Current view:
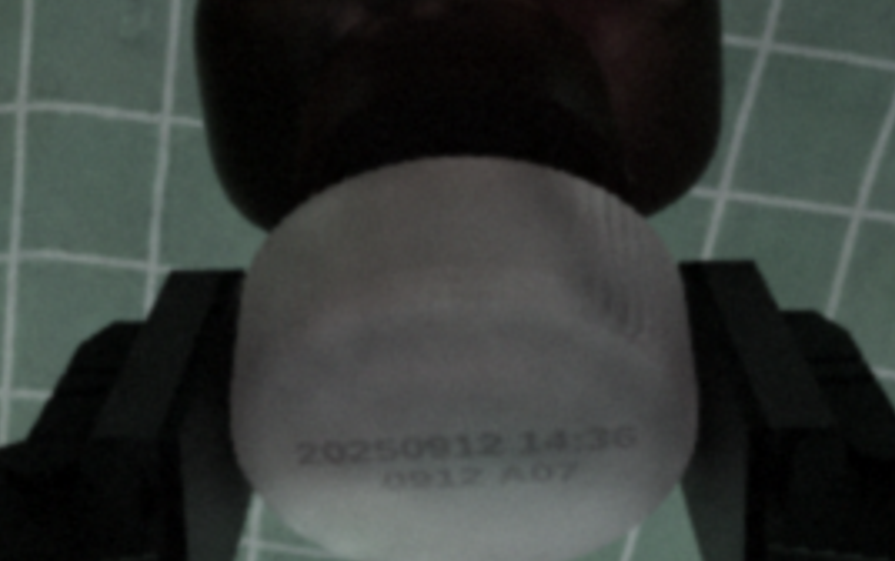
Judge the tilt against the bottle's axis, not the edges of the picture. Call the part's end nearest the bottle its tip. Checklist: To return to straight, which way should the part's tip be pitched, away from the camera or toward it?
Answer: The tip should be pitched 14° away from the camera.
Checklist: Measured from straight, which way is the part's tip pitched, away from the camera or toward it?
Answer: The tip is pitched 14° toward the camera.
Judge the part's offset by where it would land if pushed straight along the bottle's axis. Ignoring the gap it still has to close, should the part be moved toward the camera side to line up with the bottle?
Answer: Yes
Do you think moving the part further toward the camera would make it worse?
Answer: No
